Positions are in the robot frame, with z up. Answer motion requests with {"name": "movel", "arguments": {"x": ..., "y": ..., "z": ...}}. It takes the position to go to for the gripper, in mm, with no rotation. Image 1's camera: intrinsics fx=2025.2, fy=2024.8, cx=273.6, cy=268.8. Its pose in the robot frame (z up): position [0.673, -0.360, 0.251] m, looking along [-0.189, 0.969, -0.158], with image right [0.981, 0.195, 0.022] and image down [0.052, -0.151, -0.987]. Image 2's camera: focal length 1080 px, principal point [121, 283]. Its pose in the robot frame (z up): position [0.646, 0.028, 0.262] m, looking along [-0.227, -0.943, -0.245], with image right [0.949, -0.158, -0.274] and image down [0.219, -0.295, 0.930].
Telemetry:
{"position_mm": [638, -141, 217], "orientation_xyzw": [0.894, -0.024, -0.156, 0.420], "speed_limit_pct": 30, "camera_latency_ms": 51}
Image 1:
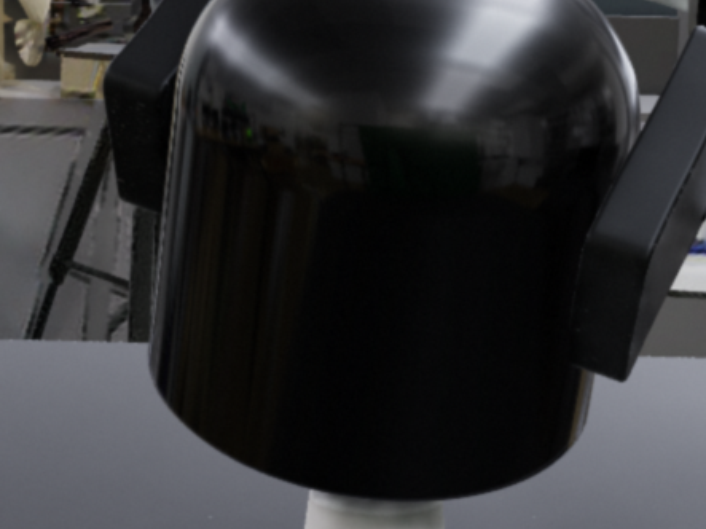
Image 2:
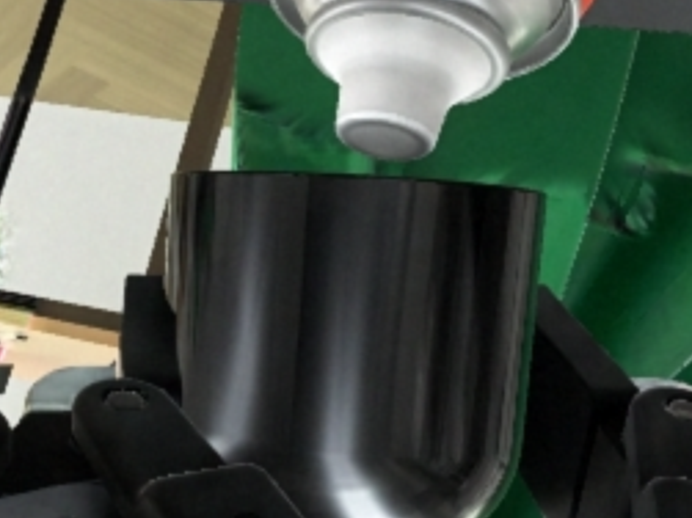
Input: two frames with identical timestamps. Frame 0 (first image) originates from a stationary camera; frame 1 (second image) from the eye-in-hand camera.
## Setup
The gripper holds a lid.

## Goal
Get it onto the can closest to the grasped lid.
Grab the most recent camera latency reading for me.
51 ms
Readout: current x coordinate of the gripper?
638
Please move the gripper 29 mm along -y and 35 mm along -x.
{"name": "movel", "arguments": {"x": 603, "y": -170, "z": 217}}
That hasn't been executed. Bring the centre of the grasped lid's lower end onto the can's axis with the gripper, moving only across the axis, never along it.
{"name": "movel", "arguments": {"x": 641, "y": -150, "z": 217}}
